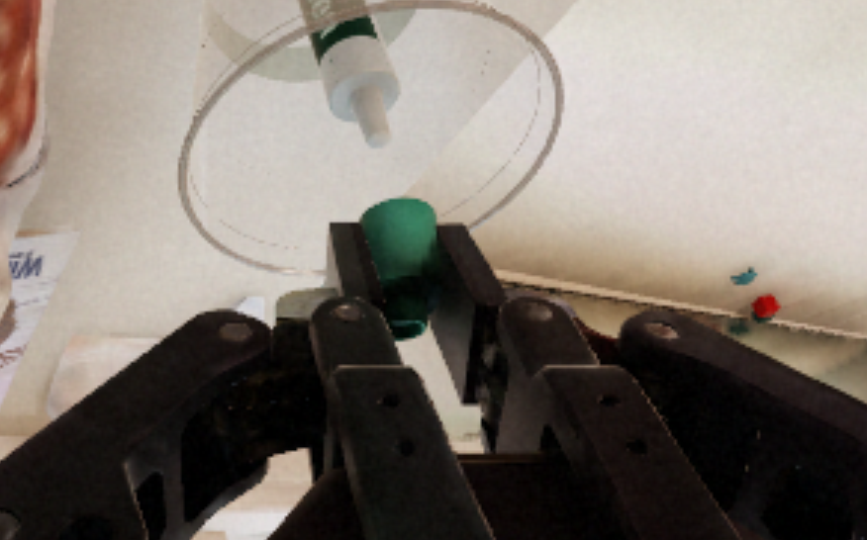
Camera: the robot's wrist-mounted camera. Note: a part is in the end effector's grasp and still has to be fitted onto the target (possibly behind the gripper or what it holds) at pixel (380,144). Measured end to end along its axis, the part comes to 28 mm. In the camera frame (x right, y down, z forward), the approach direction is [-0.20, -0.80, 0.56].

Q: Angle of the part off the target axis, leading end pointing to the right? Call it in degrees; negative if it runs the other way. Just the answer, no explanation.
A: 13
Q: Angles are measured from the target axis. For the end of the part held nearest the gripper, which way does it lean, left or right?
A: left
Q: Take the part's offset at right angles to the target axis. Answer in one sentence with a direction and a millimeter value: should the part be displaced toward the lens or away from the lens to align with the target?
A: It should be displaced 3.0 mm toward the lens.
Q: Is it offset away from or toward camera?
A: Away
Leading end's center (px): (396, 218)
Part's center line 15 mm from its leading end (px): (399, 277)
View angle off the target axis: 50°
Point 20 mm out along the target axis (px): (404, 211)
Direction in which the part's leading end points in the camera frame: [0.02, -0.85, 0.53]
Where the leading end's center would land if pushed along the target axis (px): (374, 155)
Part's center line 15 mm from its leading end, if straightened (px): (415, 274)
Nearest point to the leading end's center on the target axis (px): (403, 208)
